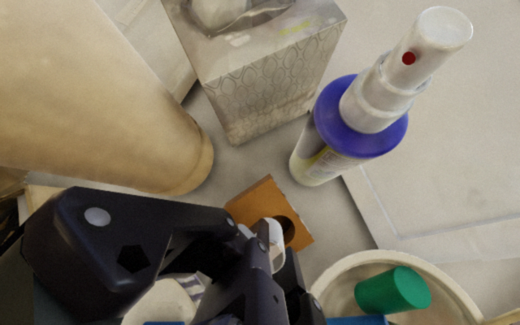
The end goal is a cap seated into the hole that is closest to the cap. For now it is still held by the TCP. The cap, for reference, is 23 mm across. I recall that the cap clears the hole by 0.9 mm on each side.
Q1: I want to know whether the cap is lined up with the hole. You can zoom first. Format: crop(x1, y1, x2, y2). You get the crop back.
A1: crop(210, 190, 310, 290)
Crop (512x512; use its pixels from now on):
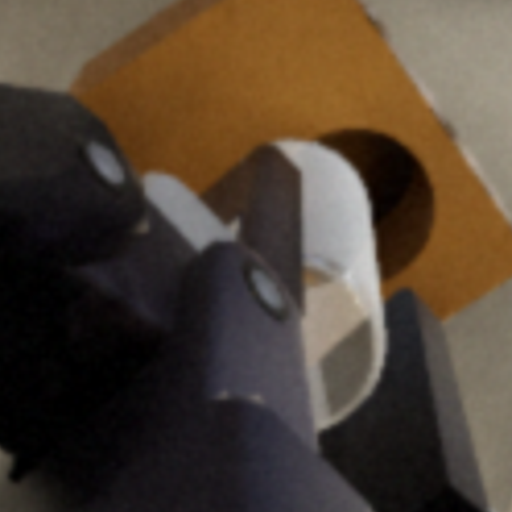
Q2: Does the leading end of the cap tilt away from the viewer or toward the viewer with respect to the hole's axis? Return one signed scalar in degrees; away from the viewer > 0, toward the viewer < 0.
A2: 2
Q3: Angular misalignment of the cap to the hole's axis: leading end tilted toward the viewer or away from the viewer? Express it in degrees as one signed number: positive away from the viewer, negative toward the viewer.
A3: 2
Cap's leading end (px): (293,215)
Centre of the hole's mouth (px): (354,208)
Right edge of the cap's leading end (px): (369,205)
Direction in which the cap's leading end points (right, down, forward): [0.04, -0.05, 1.00]
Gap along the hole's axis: 2.2 mm
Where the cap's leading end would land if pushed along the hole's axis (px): (292,209)
